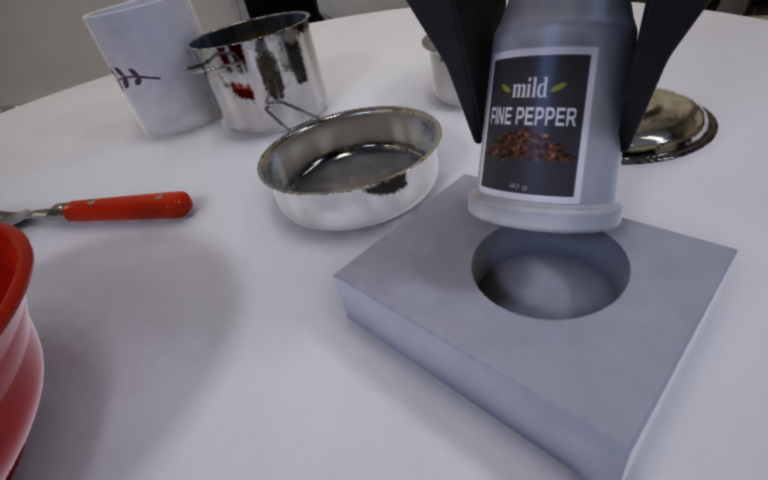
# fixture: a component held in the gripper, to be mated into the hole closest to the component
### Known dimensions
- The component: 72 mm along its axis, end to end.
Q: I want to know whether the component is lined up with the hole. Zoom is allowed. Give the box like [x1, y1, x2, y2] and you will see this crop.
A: [328, 0, 768, 440]
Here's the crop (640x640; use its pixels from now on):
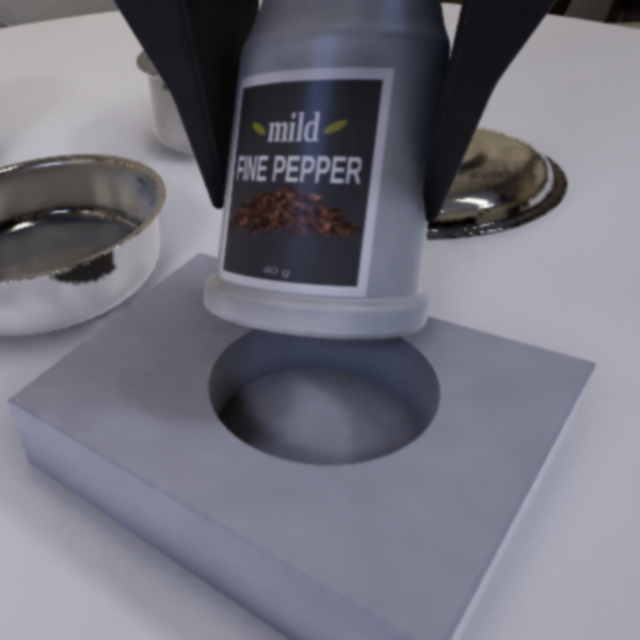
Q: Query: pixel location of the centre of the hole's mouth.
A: (318, 381)
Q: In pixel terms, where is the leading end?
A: (308, 312)
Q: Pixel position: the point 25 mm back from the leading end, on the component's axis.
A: (324, 195)
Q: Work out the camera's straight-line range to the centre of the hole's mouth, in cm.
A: 14.7 cm
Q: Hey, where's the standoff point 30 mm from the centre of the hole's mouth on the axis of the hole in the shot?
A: (325, 263)
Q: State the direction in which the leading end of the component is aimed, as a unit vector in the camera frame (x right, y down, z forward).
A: [-0.03, 0.96, 0.28]
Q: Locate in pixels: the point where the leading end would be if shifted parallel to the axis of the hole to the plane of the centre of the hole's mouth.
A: (306, 356)
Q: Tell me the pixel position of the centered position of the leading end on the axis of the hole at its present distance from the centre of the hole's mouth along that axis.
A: (320, 336)
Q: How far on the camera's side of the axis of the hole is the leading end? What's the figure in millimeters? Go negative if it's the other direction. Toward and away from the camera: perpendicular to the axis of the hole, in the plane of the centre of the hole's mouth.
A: -8.3
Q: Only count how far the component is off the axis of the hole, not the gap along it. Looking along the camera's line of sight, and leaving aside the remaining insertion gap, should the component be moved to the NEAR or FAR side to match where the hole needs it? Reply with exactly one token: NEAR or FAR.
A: NEAR
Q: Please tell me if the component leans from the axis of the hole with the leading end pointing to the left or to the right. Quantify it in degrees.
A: 4.5 deg left
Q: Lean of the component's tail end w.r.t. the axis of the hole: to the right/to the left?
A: Right
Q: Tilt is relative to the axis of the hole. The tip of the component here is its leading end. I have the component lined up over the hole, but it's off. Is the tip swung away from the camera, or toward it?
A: Toward the camera.
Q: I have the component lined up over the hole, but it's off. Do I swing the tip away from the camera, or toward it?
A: Away from the camera.
